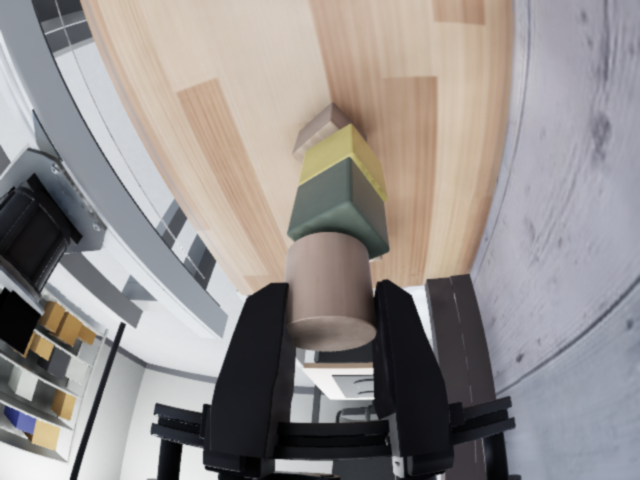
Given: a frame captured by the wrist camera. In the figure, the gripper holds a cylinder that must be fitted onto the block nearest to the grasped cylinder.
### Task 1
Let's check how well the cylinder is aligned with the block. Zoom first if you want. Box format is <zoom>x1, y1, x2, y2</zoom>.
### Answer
<zoom>200, 150, 420, 370</zoom>
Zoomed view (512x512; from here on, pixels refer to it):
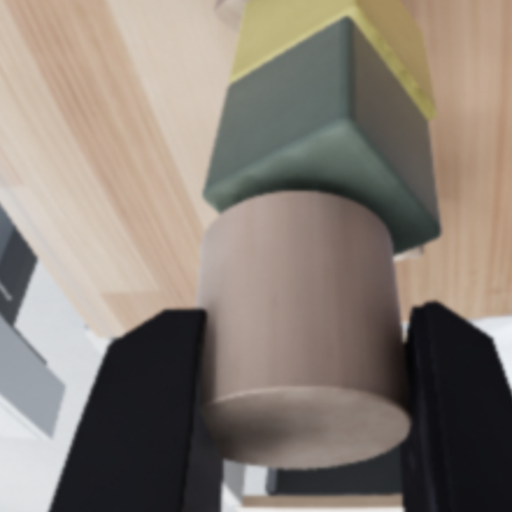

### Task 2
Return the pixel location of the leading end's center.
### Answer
(296, 254)

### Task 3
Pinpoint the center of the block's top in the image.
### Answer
(325, 220)

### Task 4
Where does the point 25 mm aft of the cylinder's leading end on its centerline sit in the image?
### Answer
(298, 410)

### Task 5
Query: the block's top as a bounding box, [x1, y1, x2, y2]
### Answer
[195, 122, 447, 294]

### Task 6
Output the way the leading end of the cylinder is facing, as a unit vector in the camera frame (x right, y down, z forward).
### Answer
[0.00, -0.76, 0.65]

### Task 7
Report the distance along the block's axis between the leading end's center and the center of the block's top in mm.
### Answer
3.6 mm

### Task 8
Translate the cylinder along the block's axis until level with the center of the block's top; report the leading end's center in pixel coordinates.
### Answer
(297, 235)

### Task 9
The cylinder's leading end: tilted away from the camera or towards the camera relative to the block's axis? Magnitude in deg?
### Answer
towards, 1.2°

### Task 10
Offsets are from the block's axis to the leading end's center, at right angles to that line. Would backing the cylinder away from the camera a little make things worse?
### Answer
Yes

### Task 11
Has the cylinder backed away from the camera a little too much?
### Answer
Yes
